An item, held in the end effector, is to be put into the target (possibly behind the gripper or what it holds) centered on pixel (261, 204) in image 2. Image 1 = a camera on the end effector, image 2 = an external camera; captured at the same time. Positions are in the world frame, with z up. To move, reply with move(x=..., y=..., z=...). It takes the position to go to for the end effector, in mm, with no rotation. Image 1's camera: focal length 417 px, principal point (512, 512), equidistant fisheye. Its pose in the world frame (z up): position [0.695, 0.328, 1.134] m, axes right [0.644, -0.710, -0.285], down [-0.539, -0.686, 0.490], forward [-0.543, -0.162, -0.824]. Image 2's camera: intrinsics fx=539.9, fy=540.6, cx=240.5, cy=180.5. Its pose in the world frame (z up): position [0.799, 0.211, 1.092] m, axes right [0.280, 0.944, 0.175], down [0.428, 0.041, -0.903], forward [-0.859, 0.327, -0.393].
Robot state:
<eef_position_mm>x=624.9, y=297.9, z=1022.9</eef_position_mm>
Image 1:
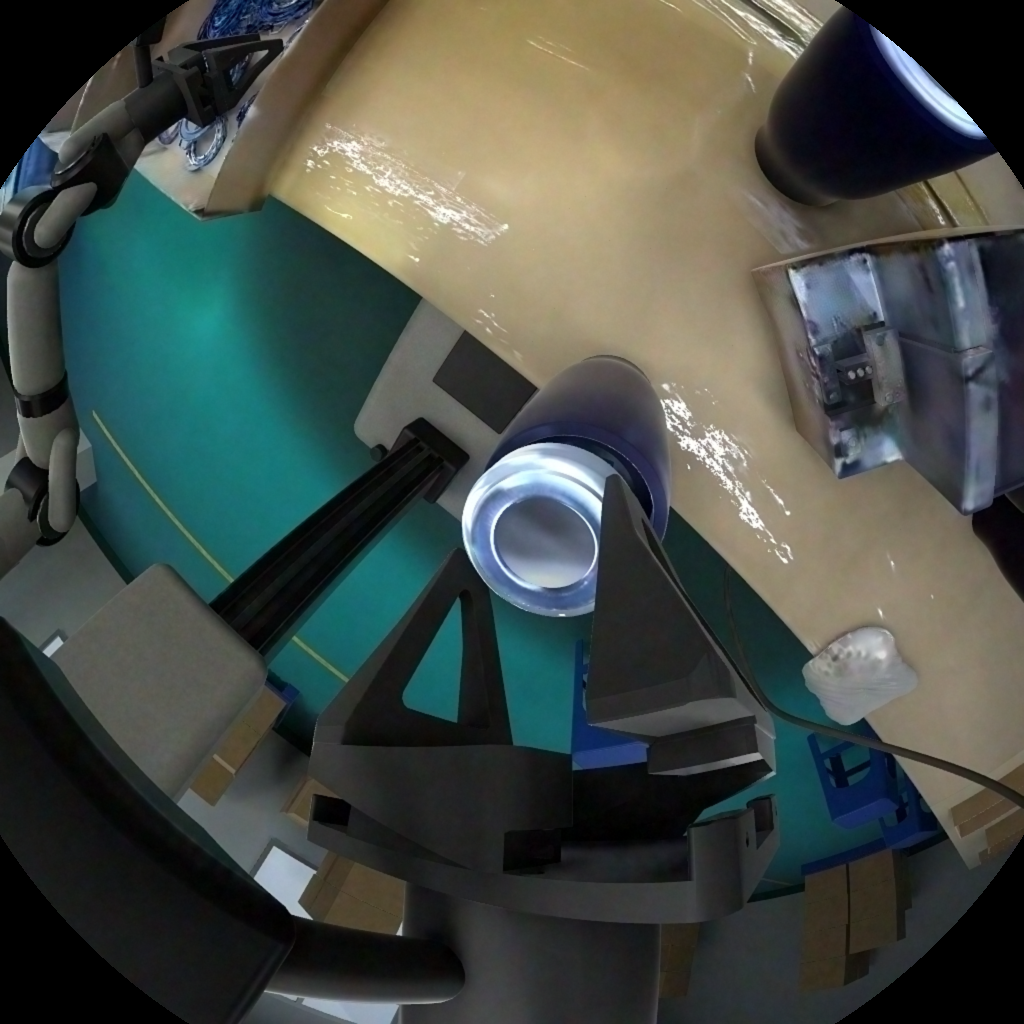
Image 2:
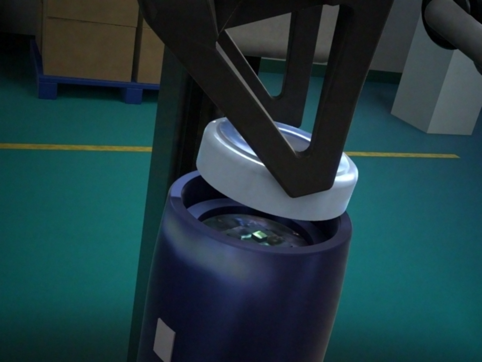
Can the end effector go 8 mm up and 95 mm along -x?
move(x=529.9, y=297.9, z=1030.9)

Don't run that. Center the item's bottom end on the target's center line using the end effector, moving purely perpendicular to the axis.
move(x=626.8, y=294.8, z=1022.9)
